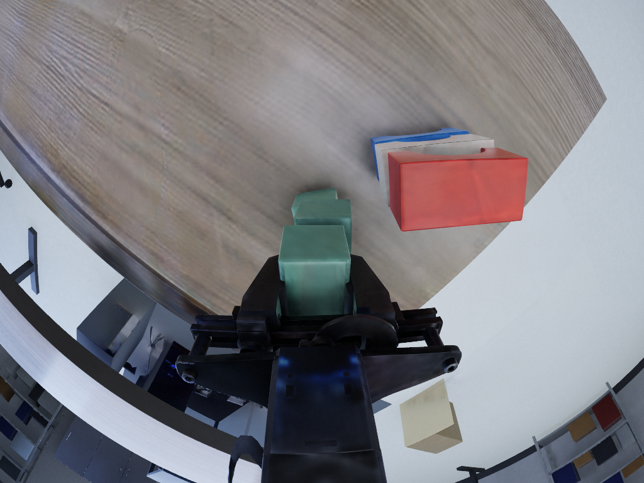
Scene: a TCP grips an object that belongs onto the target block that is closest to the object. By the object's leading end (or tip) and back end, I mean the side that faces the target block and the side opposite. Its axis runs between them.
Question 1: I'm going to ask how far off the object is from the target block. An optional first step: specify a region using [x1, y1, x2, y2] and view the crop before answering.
[220, 200, 420, 400]
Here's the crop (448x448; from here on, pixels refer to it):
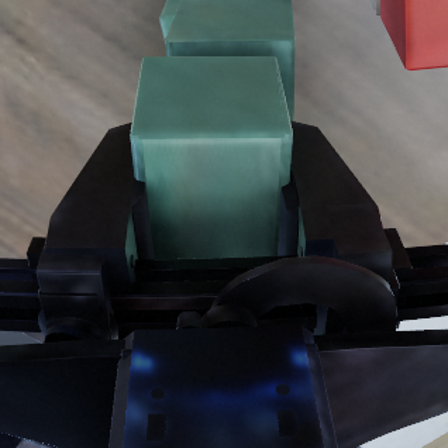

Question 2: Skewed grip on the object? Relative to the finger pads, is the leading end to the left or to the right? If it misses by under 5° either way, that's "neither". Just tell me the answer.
neither

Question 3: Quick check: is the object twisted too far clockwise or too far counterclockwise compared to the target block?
clockwise

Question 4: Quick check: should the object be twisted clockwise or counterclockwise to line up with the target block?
counterclockwise

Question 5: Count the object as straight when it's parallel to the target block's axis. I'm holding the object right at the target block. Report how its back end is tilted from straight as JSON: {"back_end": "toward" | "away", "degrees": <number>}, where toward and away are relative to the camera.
{"back_end": "away", "degrees": 4}

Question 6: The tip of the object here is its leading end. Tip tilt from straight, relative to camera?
4° toward the camera.

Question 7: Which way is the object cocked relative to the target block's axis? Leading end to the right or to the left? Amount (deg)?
7° left

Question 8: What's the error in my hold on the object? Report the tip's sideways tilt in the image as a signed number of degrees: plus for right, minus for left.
-7°

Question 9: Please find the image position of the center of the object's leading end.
(211, 167)

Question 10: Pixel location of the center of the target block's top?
(231, 153)

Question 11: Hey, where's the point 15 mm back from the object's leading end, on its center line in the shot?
(213, 208)

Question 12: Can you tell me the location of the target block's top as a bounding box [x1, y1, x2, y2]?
[164, 40, 295, 245]

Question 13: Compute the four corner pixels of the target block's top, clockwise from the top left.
(164, 40), (295, 40), (288, 245), (179, 243)

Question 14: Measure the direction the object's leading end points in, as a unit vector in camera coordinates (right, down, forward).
[-0.06, -0.52, 0.85]

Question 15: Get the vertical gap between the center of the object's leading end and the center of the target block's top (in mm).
7

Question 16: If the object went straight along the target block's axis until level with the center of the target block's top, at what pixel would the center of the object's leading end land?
(213, 152)

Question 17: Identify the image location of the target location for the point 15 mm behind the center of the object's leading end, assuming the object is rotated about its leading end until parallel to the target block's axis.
(205, 204)
